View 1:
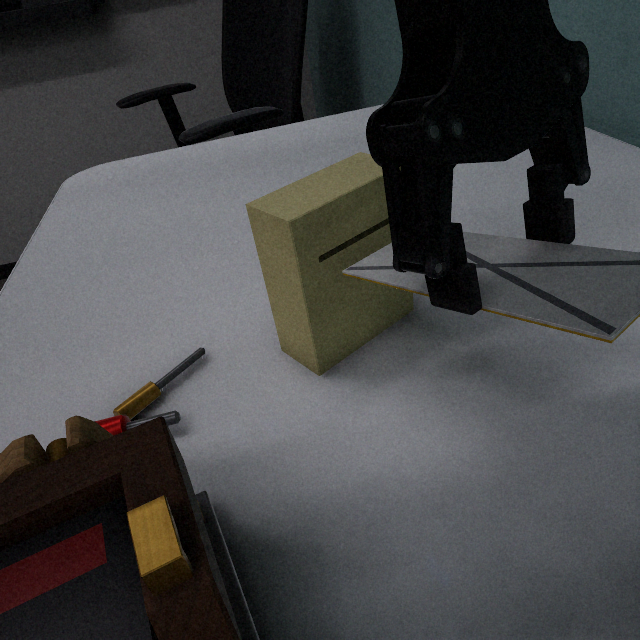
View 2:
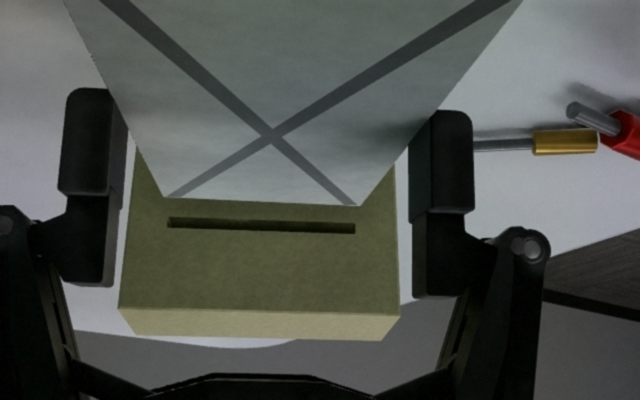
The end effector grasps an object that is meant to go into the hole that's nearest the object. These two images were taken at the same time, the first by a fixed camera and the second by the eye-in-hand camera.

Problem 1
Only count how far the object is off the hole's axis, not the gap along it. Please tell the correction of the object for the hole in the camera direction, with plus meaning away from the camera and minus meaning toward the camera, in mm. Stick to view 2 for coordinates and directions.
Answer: -2.0 mm
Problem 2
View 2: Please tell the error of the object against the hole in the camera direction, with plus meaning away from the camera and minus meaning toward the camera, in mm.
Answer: +2.0 mm
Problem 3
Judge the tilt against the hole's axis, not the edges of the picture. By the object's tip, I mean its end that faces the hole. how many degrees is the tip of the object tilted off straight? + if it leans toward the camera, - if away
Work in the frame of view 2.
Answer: -11°
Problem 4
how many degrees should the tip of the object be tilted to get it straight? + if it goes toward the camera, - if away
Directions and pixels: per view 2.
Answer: +11°
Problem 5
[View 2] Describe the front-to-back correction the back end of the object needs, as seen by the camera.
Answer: Leaning away from the camera
